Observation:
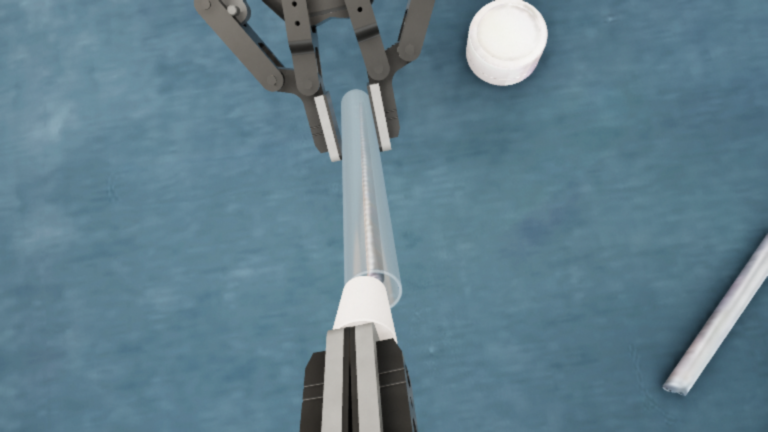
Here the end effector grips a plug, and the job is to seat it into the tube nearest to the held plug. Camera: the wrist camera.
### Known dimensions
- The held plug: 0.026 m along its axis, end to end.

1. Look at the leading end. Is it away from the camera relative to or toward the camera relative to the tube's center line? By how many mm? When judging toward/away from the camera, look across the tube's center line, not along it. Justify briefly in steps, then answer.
Leading end at [364, 291], tube at [373, 293]
Gap along the axis ≈ 4.1 mm
Pushed straight in, it lands at [364, 284]
Its miss has a component of 9.8 px toward the camera
Scale that way ≈ 2.11 px/mm
Offset = 9.8 / 2.11 = 4.6 mm
=> 4.6 mm toward

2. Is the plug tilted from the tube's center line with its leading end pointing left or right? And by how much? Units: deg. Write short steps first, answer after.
Leading end at [364, 291]
10 mm back along its center line: [364, 311]
If it were straight, that would be at [366, 311]
The difference has a component of 1.9 px left
At about 2.99 px/mm, that's 1.9 / 2.99 = 0.6 mm
Its tail end leans asin(0.6 / 10) = 3° that way, so its leading end points right
=> 3° right

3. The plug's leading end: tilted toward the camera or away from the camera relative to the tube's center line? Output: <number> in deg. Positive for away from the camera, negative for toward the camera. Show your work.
Leading end at [364, 291]
10 mm back along its center line: [364, 311]
If it were straight, that would be at [366, 311]
The difference has a component of 0.8 px toward the camera
At about 2.2 px/mm, that's 0.8 / 2.2 = 0.4 mm
Its tail end leans asin(0.4 / 10) = 2° that way, so its leading end points away from the camera
=> 2

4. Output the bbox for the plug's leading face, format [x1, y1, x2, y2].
[342, 274, 386, 308]

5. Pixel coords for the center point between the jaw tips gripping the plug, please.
[359, 363]

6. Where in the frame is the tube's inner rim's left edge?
[347, 295]

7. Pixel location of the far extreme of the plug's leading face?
[366, 308]

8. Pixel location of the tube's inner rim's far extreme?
[375, 312]

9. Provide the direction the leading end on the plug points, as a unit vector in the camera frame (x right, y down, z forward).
[-0.02, -0.51, 0.86]

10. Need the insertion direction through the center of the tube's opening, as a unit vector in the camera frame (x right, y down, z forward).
[-0.08, -0.54, 0.84]
